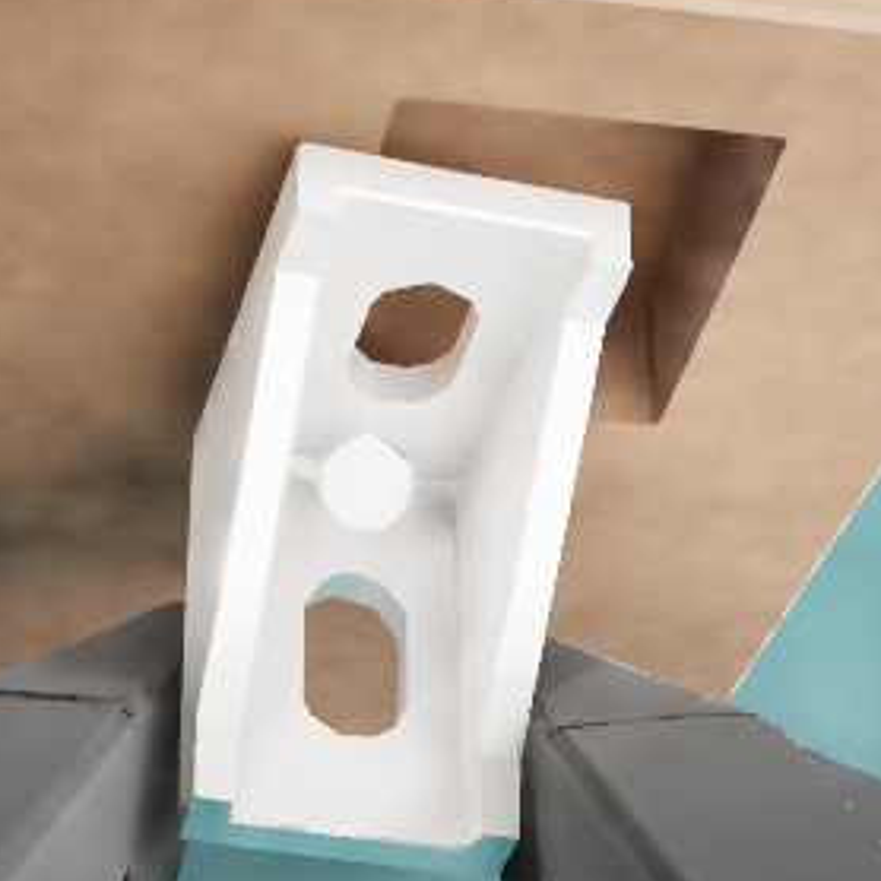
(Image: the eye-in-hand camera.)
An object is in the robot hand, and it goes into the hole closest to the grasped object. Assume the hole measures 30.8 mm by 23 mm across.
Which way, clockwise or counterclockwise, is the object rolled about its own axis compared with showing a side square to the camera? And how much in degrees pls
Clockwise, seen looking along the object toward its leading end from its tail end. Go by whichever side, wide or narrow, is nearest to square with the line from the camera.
Clockwise, 14 deg

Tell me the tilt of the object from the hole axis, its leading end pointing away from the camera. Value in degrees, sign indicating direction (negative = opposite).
6

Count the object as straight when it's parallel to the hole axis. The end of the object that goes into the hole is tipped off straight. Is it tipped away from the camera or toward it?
away

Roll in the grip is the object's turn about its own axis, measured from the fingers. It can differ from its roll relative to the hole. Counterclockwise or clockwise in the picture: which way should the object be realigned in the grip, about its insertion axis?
counterclockwise

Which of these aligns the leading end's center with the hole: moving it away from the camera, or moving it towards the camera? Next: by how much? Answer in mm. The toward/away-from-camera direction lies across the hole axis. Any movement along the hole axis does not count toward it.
Towards, 1 mm

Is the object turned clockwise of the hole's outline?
Yes.

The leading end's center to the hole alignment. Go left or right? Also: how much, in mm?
Right, 8 mm

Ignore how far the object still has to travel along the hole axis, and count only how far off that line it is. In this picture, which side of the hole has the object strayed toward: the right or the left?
It has strayed toward the left.
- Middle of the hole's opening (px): (533, 276)
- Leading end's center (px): (402, 327)
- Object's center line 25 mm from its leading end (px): (398, 695)
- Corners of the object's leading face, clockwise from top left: (287, 139), (639, 202), (500, 485), (193, 438)
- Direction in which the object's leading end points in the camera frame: [0.01, -0.81, 0.59]
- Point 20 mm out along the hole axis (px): (541, 578)
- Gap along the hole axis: 3 mm
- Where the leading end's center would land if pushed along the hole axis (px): (402, 283)
